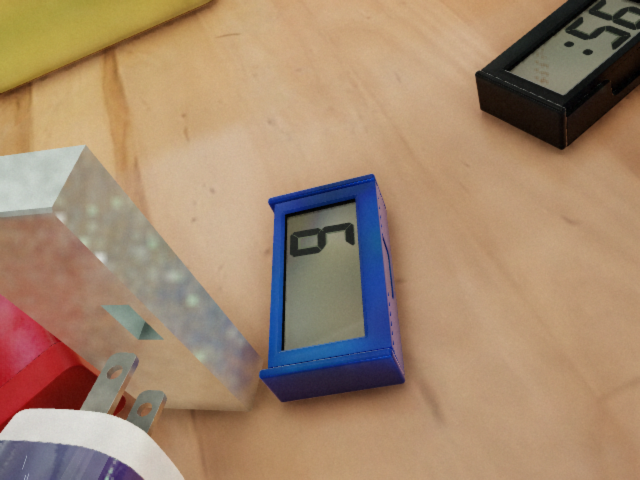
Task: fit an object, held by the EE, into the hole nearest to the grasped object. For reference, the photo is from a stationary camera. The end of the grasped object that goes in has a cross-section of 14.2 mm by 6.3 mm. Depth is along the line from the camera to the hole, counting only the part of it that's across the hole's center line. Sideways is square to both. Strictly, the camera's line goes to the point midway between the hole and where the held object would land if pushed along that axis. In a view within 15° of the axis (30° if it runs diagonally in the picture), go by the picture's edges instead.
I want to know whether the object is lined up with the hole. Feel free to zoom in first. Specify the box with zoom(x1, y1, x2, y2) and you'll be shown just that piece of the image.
zoom(20, 180, 320, 480)
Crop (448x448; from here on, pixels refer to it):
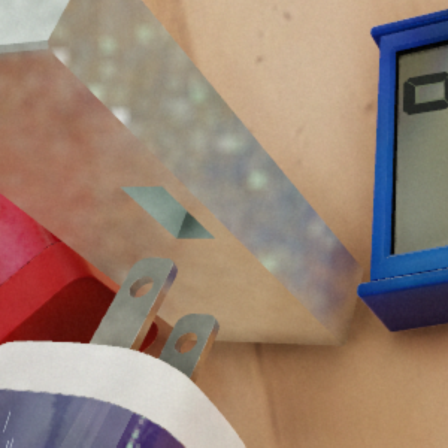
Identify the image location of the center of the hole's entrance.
(169, 213)
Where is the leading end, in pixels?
(181, 288)
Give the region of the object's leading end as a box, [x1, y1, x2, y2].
[137, 256, 223, 319]
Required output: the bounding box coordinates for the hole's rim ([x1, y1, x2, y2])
[120, 186, 215, 238]
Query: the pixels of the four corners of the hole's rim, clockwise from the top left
(120, 187), (161, 186), (215, 238), (176, 238)
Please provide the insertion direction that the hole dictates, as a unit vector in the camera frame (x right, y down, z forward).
[0.16, -0.80, 0.58]
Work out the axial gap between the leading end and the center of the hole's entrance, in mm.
11 mm
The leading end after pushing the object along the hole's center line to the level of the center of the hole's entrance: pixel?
(207, 217)
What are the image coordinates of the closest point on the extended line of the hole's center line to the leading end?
(142, 283)
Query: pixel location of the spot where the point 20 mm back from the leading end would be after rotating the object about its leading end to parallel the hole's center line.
(127, 440)
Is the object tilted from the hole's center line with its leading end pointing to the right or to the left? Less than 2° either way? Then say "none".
Right
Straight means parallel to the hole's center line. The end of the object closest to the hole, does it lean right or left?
It leans right.
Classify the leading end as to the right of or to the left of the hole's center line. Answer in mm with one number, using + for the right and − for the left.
+5
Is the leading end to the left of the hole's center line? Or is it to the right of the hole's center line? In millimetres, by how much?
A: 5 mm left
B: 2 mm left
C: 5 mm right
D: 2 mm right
C
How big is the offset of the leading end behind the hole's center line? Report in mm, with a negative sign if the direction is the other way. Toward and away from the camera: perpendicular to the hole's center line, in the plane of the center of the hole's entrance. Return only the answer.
-3
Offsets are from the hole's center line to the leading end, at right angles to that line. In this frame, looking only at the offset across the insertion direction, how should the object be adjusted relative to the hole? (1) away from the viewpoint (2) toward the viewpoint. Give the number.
1
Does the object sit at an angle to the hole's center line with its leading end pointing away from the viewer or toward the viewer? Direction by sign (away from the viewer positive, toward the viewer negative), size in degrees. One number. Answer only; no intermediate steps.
+7
